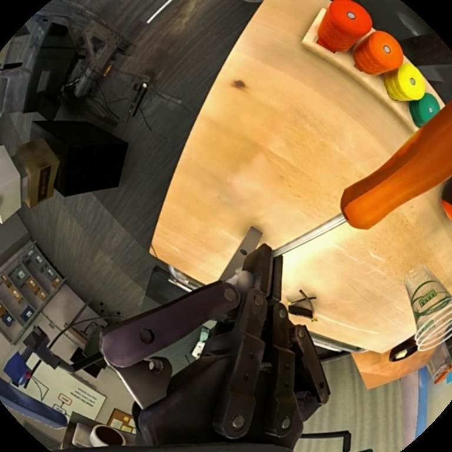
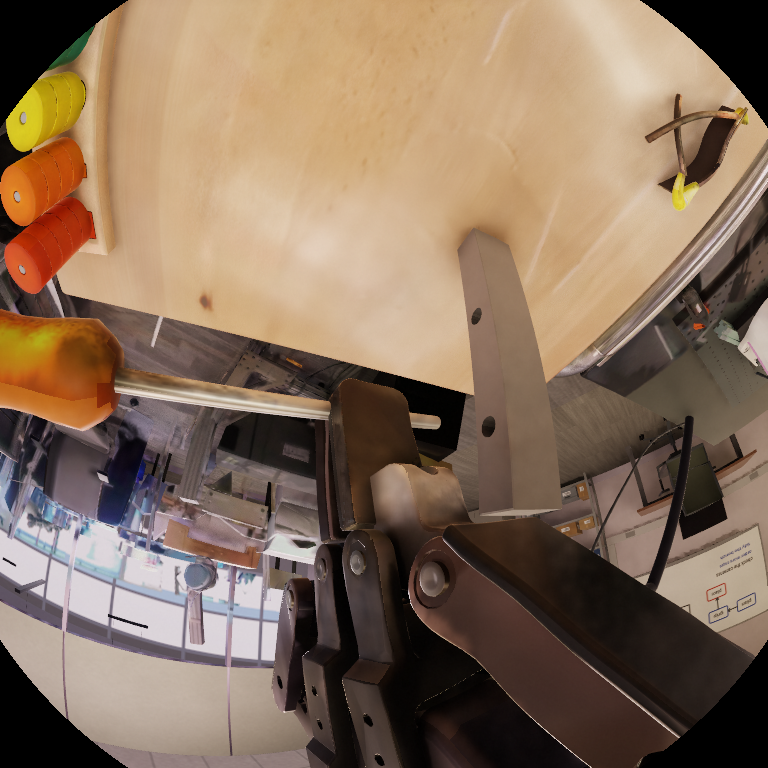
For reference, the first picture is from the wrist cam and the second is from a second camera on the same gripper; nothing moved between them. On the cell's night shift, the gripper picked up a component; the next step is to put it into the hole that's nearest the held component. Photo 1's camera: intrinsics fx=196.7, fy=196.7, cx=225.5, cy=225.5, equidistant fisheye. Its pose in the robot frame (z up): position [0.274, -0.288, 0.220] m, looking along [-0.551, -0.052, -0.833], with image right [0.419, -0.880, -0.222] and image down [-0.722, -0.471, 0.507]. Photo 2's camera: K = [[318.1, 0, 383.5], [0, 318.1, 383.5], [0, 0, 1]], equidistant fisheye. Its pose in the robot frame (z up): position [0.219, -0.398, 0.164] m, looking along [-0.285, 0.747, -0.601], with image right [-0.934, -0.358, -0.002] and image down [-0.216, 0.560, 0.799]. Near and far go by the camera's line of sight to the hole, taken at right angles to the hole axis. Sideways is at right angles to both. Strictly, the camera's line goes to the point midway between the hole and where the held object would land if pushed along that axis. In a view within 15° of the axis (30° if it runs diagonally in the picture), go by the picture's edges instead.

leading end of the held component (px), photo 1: (237, 271)
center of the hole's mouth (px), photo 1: (225, 284)
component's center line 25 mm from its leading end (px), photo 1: (258, 260)
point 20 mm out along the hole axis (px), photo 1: (236, 270)
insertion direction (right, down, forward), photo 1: [-0.42, 0.72, 0.55]
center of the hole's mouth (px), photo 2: (488, 426)
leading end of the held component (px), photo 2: (436, 422)
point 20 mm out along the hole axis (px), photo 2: (441, 417)
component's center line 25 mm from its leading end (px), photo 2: (374, 416)
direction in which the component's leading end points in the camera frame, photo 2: [0.81, 0.15, 0.57]
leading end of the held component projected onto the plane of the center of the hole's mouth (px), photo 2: (489, 432)
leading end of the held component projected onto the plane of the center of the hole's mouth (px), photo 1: (225, 286)
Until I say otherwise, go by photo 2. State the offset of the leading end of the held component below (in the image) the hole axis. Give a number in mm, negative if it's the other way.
2.1
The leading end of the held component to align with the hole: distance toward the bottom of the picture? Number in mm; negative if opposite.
-2.1
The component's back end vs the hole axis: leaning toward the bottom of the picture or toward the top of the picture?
down
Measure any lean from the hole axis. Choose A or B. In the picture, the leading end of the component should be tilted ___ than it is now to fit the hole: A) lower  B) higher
A
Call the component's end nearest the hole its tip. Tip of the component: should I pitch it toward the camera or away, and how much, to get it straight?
Toward, 18.3°
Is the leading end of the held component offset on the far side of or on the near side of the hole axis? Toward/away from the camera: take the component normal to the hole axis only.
near side
